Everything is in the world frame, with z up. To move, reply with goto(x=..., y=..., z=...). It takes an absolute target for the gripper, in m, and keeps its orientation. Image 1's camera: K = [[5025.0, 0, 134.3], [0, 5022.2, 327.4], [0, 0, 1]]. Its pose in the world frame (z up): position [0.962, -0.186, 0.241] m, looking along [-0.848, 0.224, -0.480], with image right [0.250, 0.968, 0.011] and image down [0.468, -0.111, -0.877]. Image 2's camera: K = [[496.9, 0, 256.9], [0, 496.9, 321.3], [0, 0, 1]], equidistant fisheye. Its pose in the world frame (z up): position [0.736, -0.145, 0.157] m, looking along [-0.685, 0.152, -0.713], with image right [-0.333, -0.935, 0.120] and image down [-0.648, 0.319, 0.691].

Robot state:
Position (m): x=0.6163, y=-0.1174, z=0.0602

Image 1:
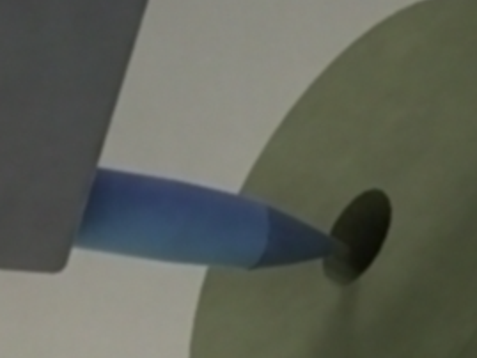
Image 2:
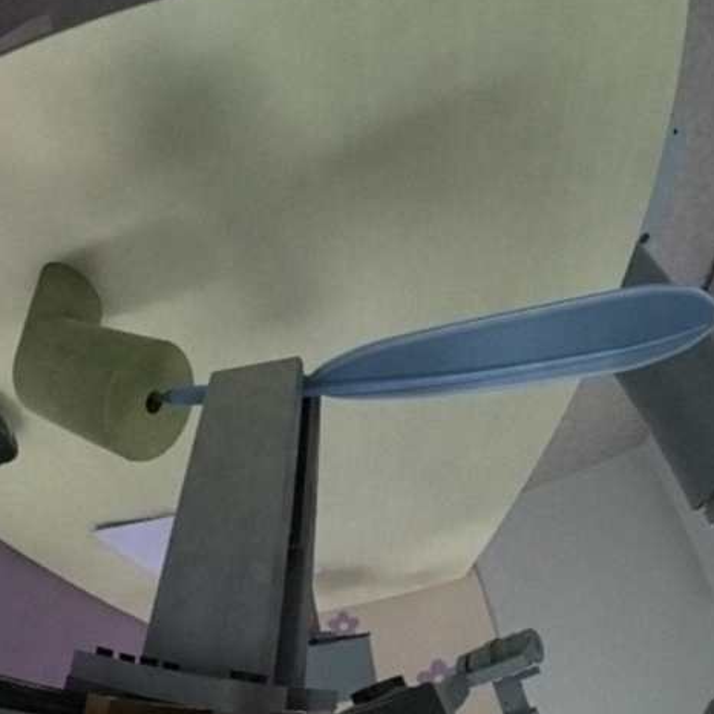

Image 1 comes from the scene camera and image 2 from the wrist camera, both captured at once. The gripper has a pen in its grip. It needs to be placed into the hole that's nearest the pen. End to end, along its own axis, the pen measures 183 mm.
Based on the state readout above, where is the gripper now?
x=0.6163, y=-0.1174, z=0.0602
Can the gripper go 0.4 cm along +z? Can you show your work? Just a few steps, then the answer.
Now at x=0.6163, y=-0.1174, z=0.0602
Move by x=0.0000, y=0.0000, z=0.0040
x: 0.6163 + 0.0000 = 0.6163
y: -0.1174 + 0.0000 = -0.1174
z: 0.0602 + 0.0040 = 0.0642
=> goto(x=0.6163, y=-0.1174, z=0.0642)
